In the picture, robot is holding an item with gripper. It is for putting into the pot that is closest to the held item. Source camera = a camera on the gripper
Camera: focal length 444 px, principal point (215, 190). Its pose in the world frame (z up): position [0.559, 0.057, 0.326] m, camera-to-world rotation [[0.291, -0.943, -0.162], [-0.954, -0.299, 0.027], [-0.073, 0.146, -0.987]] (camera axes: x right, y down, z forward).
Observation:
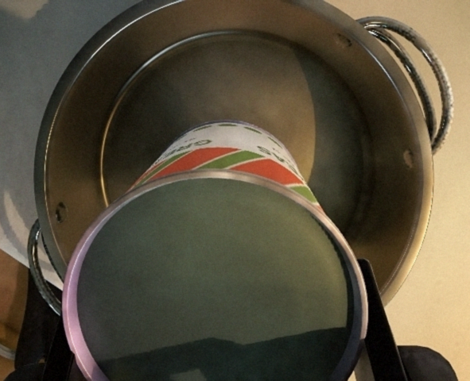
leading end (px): (225, 196)
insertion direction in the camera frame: [0.07, -0.15, 0.99]
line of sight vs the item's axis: 16 degrees
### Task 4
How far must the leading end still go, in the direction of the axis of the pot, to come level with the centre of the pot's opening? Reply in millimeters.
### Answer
Unclear from nearly end-on: probably 9 to 34 mm. A side view would help.
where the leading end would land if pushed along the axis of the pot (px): (228, 189)
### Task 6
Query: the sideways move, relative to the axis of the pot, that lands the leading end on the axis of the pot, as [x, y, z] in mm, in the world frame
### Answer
[-0.5, -0.2, 0.0]
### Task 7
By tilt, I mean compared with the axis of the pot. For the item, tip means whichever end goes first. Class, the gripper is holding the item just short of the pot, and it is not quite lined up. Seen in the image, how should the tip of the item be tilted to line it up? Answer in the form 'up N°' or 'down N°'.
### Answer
down 6°
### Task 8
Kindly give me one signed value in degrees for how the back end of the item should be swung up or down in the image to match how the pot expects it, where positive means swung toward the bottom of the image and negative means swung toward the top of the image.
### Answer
-6°
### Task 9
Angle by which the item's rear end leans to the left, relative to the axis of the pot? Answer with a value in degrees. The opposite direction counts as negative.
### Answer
-1
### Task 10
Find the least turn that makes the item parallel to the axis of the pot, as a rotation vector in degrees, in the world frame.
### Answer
[-3, 6, 0]
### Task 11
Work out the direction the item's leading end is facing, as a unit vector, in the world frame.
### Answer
[0.10, 0.05, -0.99]
